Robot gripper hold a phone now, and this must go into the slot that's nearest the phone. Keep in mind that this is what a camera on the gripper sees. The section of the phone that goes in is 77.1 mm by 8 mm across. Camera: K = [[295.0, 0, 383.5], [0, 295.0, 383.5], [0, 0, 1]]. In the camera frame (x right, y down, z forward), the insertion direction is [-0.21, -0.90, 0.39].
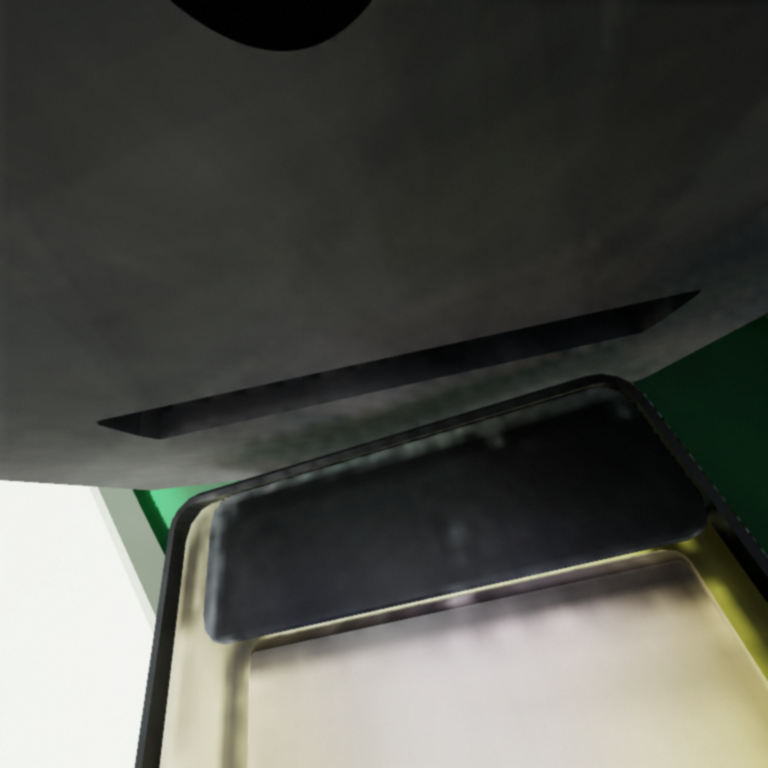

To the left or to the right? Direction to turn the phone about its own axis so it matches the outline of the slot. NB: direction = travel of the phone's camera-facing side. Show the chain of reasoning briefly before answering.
Across its leading end, its midline runs from (196, 500) to (602, 378)
Matched to the slot, that would run from (166, 495) to (584, 397)
So it's rolled about 11° to the left
Answer: Right
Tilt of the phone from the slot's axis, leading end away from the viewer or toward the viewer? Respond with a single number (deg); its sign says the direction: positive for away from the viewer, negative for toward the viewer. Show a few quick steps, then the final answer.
If it were straight, the phone would be seen about 79° from end-on
It's seen about 71° from end-on
Its tail end leans 79 - 71 = 8° toward the viewer, so its leading end points away from the viewer
Answer: 8
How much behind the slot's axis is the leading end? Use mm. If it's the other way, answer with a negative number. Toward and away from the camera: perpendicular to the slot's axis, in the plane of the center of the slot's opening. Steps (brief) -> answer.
Leading end at (380, 445), slot at (408, 370)
Gap along the axis ≈ 6.8 mm
Pushed straight in, it lands at (372, 408)
Its miss has a component of 28.0 px away from the viewer
Scale that way ≈ 2.23 px/mm
Offset = 28.0 / 2.23 = 12.6 mm
Answer: 12.6
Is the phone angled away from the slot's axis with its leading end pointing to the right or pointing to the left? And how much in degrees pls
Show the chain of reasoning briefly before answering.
Leading end at (380, 445)
30 mm back along its center line: (430, 678)
If it were straight, that would be at (427, 665)
The difference has a component of 2.3 px to the right
At about 7.87 px/mm, that's 2.3 / 7.87 = 0.3 mm
Its tail end leans asin(0.3 / 30) = 1° that way, so its leading end points to the left
Answer: 1 degree left
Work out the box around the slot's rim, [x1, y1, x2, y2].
[89, 288, 706, 440]
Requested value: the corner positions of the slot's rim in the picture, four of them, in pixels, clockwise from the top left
(89, 422), (706, 288), (645, 331), (155, 440)
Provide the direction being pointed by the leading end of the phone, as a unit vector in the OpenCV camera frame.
[-0.21, -0.84, 0.50]
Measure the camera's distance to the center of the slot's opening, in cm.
4.2 cm
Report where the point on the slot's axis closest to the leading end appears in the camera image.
(421, 415)
